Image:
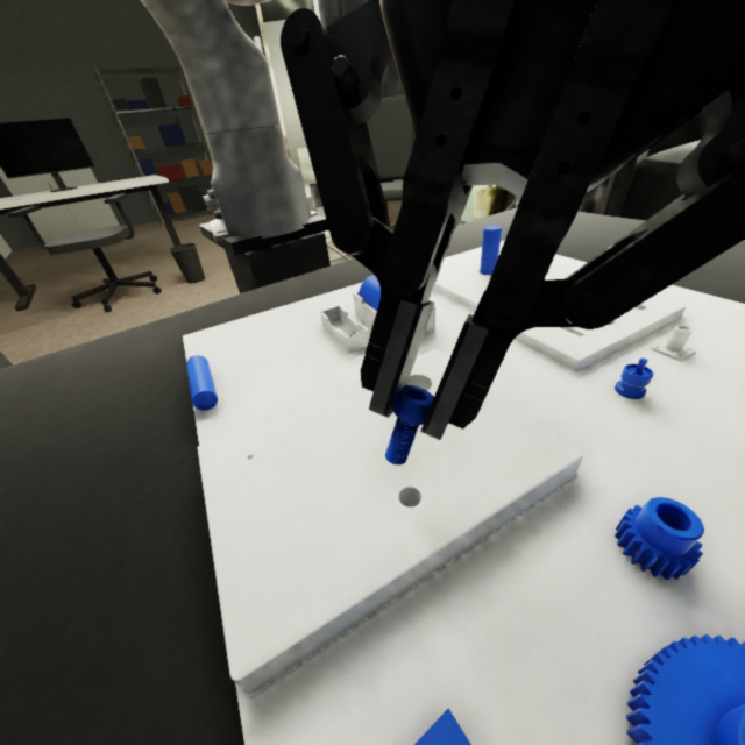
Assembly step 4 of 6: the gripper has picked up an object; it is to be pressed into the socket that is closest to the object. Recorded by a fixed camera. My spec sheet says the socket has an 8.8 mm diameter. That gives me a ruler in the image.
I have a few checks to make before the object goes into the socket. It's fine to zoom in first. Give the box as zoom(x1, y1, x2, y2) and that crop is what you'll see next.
zoom(300, 350, 470, 520)
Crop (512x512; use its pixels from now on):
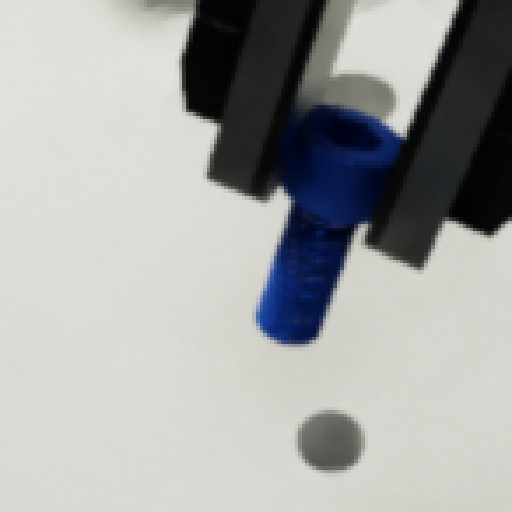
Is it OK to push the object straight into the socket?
No. Swing the object's tail end 18.4° left and 10.0° to the near side, pivoting on its leading end. Shift the object 5 mm right and 2 mm to the near side. Then guide it straight in.
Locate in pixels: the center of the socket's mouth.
[330, 440]
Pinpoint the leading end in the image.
[286, 325]
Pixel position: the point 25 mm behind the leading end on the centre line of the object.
[344, 156]
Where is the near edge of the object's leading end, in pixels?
[289, 348]
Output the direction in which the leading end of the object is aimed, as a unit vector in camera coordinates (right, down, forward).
[-0.23, 0.87, 0.44]
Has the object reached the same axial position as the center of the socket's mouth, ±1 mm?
no
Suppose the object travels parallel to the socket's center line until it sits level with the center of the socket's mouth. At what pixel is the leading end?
[295, 431]
